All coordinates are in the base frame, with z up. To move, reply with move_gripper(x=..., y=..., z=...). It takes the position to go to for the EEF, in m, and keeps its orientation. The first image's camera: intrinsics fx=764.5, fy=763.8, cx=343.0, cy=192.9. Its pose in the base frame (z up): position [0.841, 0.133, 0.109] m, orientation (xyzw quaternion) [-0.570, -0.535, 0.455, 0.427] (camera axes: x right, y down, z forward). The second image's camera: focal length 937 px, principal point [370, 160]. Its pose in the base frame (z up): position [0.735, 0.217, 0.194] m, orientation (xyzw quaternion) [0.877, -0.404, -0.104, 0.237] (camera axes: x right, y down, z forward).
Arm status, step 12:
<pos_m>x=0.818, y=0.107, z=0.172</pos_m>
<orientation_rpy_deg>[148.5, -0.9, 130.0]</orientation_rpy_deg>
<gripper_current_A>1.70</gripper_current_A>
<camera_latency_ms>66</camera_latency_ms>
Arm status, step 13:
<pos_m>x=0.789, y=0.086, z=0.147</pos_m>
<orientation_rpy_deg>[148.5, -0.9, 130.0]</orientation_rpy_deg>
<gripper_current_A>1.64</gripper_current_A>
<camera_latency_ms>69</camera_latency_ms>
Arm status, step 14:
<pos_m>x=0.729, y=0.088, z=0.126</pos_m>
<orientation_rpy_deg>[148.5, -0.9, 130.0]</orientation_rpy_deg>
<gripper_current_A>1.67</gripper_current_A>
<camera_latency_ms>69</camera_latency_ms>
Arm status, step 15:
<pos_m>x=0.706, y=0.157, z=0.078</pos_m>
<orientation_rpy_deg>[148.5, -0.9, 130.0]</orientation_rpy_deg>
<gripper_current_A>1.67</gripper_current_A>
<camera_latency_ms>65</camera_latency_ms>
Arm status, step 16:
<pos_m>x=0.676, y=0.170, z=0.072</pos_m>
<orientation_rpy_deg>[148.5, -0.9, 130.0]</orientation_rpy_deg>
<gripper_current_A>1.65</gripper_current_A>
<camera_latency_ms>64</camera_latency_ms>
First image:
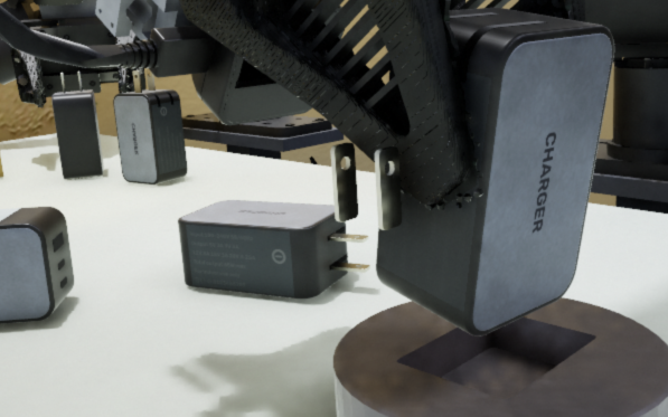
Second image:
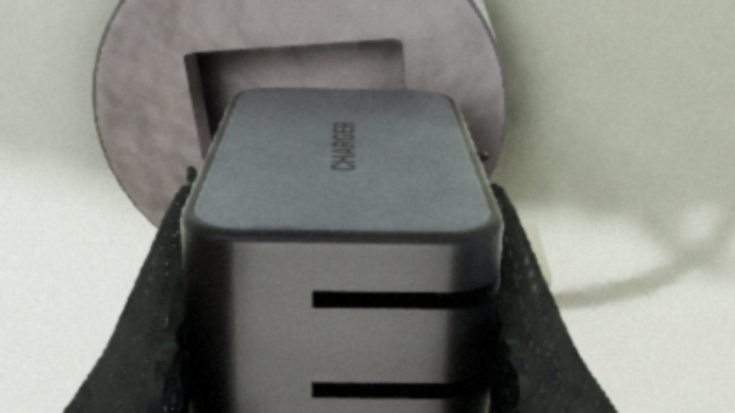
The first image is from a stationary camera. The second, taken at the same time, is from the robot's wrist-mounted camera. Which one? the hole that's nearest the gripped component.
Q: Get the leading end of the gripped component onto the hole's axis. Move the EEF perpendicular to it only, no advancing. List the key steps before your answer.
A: Now at x=0.676, y=0.170, z=0.072
Move by x=-0.006, y=0.007, z=0.000
x: 0.676 - 0.006 = 0.670
y: 0.170 + 0.007 = 0.177
z: 0.072 + 0.000 = 0.072
=> move_gripper(x=0.670, y=0.177, z=0.072)
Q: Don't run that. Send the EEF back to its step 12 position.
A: move_gripper(x=0.818, y=0.107, z=0.172)
